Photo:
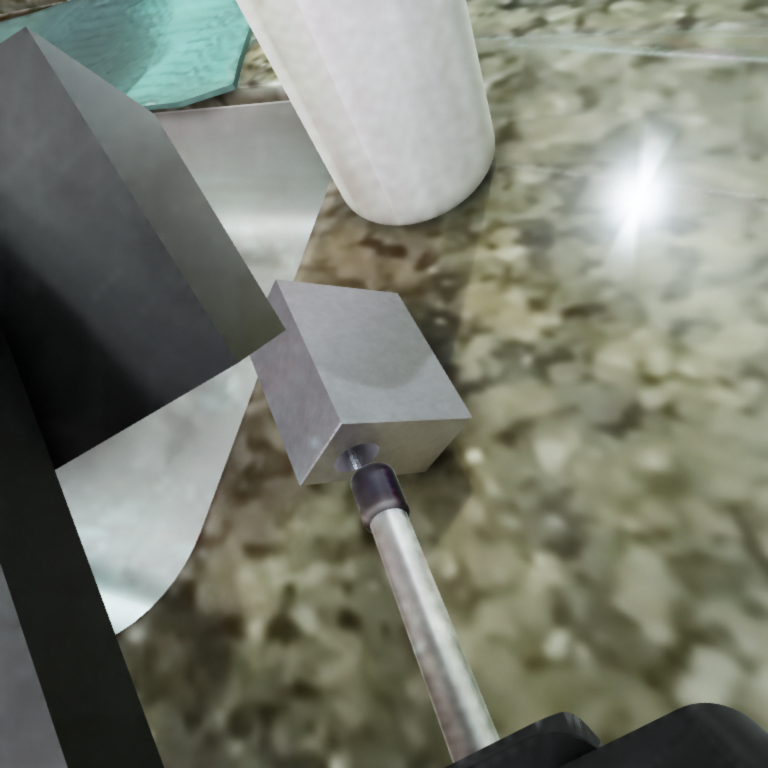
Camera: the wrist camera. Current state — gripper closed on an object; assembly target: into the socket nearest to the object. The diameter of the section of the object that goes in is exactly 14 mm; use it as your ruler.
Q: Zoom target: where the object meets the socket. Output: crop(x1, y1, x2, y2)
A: crop(230, 340, 500, 610)
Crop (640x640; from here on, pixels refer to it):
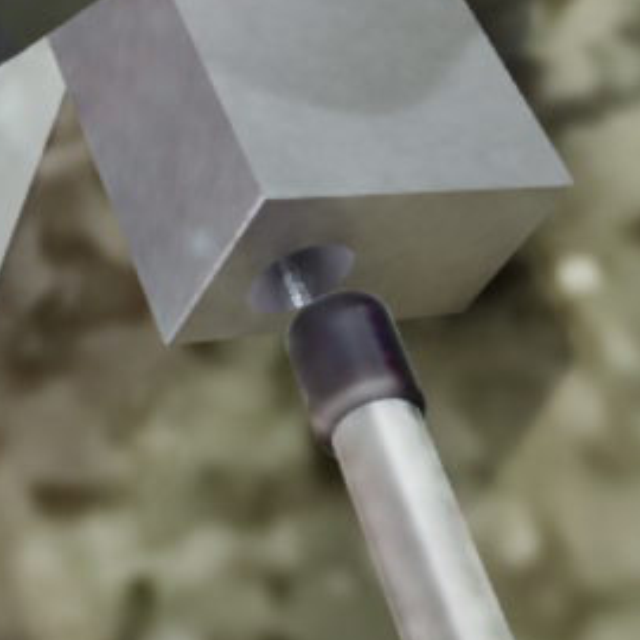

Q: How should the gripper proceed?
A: Swing the object's back end 4° right and 14° away from the camera, pivoting on its leading end. Move the object 1.7 mm left and 3.9 mm toward the camera. Then guide it straight in.
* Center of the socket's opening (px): x=300, y=279
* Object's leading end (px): x=335, y=323
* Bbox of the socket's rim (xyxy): [246, 244, 353, 312]
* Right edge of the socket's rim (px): x=353, y=254
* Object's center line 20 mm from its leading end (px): x=382, y=447
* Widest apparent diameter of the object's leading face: 109 px
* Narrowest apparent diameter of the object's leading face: 68 px
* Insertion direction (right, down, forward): [-0.40, -0.75, 0.53]
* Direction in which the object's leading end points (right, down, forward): [-0.29, -0.63, 0.72]
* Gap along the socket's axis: 5.9 mm
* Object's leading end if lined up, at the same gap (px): x=318, y=317
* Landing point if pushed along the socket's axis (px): x=318, y=285
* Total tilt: 14°
